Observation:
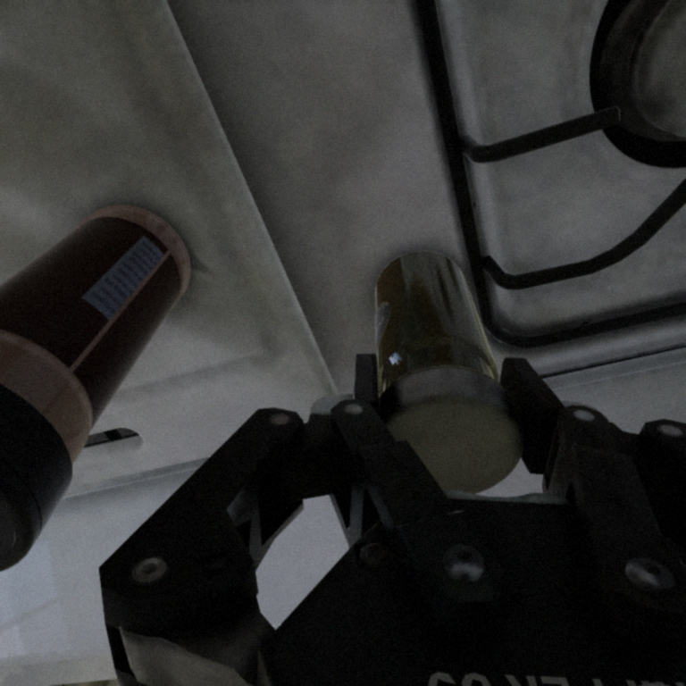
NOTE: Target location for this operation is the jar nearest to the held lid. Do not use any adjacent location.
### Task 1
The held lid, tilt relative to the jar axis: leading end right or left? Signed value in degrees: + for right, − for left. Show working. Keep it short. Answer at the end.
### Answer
Leading end at [442, 420]
10 mm back along its center line: [445, 443]
If it were straight, that would be at [446, 443]
The difference has a component of 0.1 px left
At about 3.28 px/mm, that's 0.1 / 3.28 = 0.0 mm
Its rear end leans asin(0.0 / 10) = 0° that way
Answer: 0
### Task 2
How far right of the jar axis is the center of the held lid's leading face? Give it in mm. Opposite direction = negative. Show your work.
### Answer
Leading end at [442, 420], jar at [441, 407]
Gap along the axis ≈ 11.1 mm
Pushed straight on, it lands at [438, 398]
Its miss has a component of 1.2 px left
Scale that way ≈ 2.92 px/mm
Offset = 1.2 / 2.92 = 0.4 mm
Answer: -0.4
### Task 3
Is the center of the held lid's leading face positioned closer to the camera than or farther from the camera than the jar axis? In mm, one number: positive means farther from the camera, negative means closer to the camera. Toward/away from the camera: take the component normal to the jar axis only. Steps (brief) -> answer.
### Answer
Leading end at [442, 420], jar at [441, 407]
Gap along the axis ≈ 11.1 mm
Pushed straight on, it lands at [438, 398]
Its miss has a component of 9.9 px closer to the camera
Scale that way ≈ 2.15 px/mm
Offset = 9.9 / 2.15 = 4.6 mm
Answer: -4.6
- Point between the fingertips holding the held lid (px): [435, 378]
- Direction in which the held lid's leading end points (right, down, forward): [0.06, -0.56, 0.83]
